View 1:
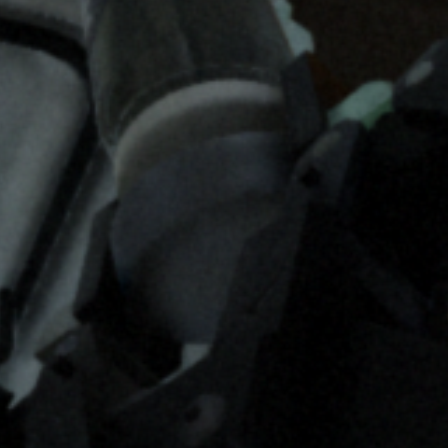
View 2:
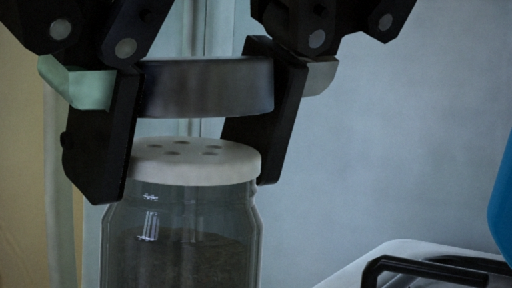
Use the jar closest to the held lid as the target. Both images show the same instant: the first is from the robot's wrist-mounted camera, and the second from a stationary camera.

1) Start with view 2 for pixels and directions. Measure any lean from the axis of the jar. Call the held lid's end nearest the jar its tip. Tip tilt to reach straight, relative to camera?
5° away from the camera.

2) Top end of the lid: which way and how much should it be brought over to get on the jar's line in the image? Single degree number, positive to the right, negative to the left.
4°

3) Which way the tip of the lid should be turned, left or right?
It should be turned to the left.

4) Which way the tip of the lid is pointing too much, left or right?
It points too much to the right.
